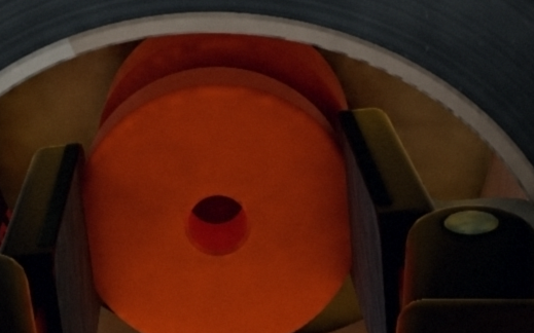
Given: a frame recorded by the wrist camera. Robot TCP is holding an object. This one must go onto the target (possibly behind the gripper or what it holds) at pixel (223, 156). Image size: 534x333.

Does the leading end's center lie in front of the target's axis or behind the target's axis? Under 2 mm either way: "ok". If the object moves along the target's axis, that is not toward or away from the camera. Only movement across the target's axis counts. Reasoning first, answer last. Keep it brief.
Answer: Leading end at [216, 196], target at [223, 156]
Gap along the axis ≈ 10.5 mm
Pushed straight on, it lands at [220, 158]
Its miss has a component of 2.0 px away from the viewer
Scale that way ≈ 6.24 px/mm
Offset = 2.0 / 6.24 = 0.3 mm
Answer: ok
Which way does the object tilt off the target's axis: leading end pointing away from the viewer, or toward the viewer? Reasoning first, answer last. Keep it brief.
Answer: If it were straight, the object would be seen about 31° from end-on
It's seen about 20° from end-on
Its back end leans 31 - 20 = 11° toward the viewer, so its leading end points away from the viewer
Answer: away
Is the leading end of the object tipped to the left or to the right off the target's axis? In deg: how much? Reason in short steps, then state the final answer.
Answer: Leading end at [216, 196]
10 mm back along its center line: [217, 224]
If it were straight, that would be at [211, 237]
The difference has a component of 4.8 px to the right
At about 8.02 px/mm, that's 4.8 / 8.02 = 0.6 mm
Its back end leans asin(0.6 / 10) = 3° that way, so its leading end points to the left
Answer: 3° left
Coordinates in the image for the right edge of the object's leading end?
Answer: [350, 208]
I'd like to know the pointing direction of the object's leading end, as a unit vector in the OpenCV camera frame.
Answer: [-0.01, -0.25, 0.97]
